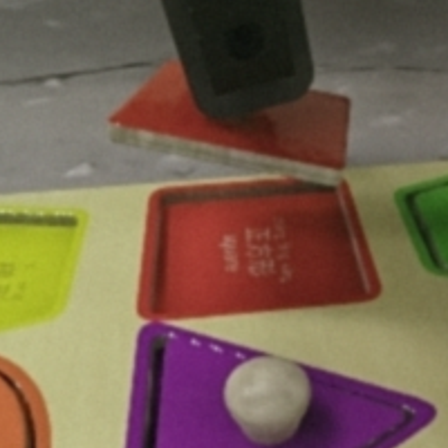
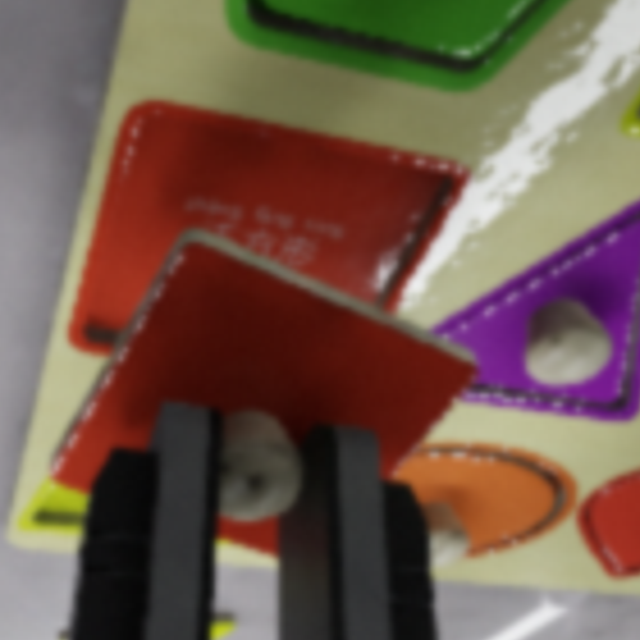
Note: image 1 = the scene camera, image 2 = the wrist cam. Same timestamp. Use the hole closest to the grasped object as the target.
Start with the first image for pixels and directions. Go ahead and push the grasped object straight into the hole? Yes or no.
No. Tilt the grasped object's rear end 12° left and 5° towards the camera, pivoting on its leading end. Turn it 13° counterclockwise, as seen from its rear end. Shift the grasped object 2 mm towards the camera. Then guide it straight in.
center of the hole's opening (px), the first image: (255, 237)
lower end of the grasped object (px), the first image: (243, 124)
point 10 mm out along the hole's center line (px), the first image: (252, 199)
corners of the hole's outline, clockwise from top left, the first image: (158, 192), (337, 178), (373, 294), (147, 315)
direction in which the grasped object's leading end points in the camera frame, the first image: [-0.18, 0.83, 0.53]
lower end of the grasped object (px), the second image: (256, 410)
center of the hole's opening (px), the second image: (257, 265)
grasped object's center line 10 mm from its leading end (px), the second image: (262, 462)
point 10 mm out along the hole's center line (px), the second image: (264, 316)
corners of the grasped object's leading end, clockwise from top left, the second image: (185, 219), (480, 353), (310, 553), (46, 463)
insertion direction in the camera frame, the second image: [-0.09, -0.80, 0.59]
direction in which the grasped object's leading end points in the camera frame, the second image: [-0.06, -0.65, 0.76]
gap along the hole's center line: 26 mm
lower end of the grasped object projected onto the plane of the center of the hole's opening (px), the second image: (241, 265)
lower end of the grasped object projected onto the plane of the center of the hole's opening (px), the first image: (251, 231)
